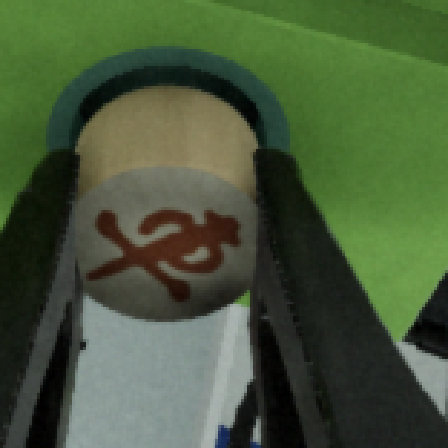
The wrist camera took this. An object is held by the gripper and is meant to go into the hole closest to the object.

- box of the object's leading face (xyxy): [75, 81, 259, 226]
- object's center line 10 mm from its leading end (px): (165,228)
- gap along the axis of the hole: 2.8 mm
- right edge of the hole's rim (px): (267,146)

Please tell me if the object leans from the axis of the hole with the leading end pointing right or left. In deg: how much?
left, 1 deg
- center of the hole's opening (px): (168,143)
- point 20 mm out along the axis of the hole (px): (162,301)
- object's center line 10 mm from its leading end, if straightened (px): (164,231)

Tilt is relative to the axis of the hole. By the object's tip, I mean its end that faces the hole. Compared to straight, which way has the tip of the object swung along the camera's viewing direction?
Away from the camera
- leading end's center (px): (167,156)
